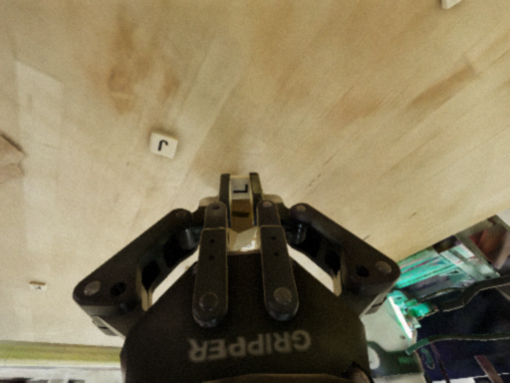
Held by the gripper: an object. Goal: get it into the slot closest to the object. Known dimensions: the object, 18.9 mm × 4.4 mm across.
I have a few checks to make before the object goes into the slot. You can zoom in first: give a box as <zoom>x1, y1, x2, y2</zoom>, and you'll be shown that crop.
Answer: <zoom>170, 140, 270, 240</zoom>
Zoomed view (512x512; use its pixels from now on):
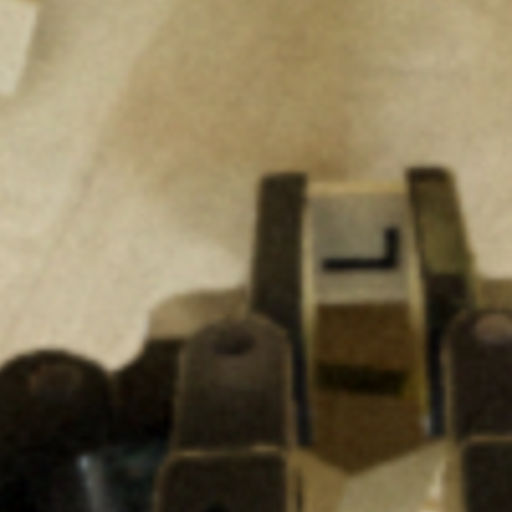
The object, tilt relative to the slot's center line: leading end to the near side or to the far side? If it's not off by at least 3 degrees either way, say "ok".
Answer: near side
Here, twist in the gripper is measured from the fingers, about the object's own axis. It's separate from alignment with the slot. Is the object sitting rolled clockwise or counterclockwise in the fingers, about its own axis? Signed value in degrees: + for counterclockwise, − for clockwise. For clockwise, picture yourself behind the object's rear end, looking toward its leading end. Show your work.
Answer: Across its leading end, its midline runs from (302, 298) to (424, 294)
Square in the fingers, that would run from (302, 299) to (424, 294)
So it's rolled about 1° clockwise
So: -1
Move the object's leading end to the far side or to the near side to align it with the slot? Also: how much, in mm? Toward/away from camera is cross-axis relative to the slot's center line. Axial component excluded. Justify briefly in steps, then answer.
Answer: Leading end at (363, 296), slot at (348, 378)
Gap along the axis ≈ 12.9 mm
Pushed straight in, it lands at (347, 351)
Its miss has a component of 26.3 px to the far side
Scale that way ≈ 4.61 px/mm
Offset = 26.3 / 4.61 = 5.7 mm
So: near side, 5.7 mm
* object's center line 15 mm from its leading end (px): (360, 210)
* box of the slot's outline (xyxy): [283, 357, 411, 399]
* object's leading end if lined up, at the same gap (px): (365, 324)
